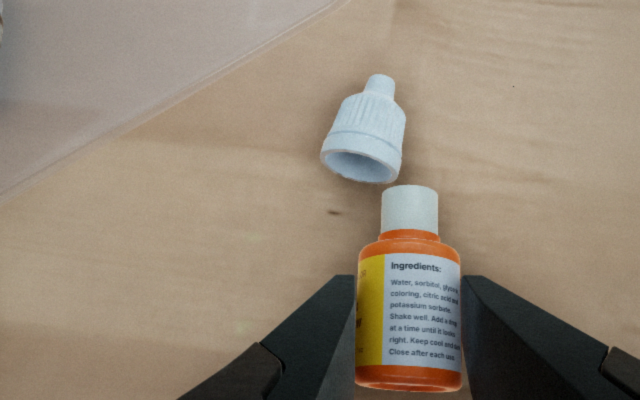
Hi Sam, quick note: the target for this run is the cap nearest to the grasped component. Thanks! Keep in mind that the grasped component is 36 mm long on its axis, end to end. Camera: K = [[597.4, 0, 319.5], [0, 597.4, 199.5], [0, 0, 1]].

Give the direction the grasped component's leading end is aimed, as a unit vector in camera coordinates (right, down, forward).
[0.07, -0.93, 0.36]
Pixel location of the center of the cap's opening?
x=358, y=167
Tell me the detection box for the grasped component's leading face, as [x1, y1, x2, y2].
[381, 184, 437, 205]
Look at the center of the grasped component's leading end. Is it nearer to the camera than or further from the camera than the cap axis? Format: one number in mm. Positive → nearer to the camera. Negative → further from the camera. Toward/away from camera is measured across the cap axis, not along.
7.3
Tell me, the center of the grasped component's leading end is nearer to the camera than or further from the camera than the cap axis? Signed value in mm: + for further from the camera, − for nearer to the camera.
-7.3
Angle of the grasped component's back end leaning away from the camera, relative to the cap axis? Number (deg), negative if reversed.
-3
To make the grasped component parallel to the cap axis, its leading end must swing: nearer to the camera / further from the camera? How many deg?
3° nearer
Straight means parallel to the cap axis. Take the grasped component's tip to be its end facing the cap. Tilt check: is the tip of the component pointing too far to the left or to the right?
left
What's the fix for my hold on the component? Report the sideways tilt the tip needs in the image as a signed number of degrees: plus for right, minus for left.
12°
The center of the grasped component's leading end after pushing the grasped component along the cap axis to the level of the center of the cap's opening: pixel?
x=416, y=168
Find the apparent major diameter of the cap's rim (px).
68
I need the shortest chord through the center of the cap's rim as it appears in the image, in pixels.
25
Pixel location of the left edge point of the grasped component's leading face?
x=381, y=193
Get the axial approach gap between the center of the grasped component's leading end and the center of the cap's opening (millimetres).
5.8
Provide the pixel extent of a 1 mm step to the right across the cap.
4.7
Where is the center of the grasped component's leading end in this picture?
x=409, y=195
